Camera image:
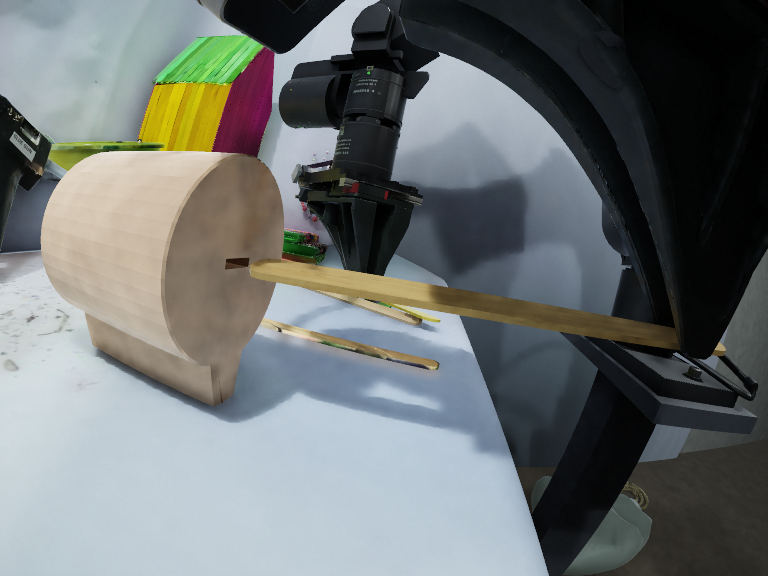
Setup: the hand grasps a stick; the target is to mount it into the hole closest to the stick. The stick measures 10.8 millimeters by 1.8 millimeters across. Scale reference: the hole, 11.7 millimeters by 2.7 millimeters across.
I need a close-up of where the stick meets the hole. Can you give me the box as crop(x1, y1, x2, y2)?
crop(190, 140, 440, 390)
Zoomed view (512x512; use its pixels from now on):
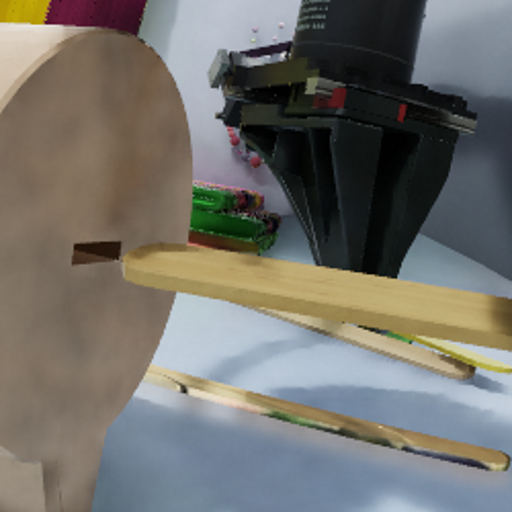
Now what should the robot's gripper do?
Tilt the stick's tail end 3° toward the bottom of the picture, pivoting on its leading end. Turn it 15° clockwise, as seen from its tail end. Then push it straight in.
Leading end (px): [129, 257]
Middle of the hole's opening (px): [98, 252]
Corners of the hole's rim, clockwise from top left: [74, 243], [122, 240], [119, 260], [71, 265]
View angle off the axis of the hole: 59°
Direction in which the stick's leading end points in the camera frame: [-0.98, -0.17, 0.12]
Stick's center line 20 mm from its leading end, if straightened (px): [276, 291]
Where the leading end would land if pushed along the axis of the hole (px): [96, 250]
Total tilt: 3°
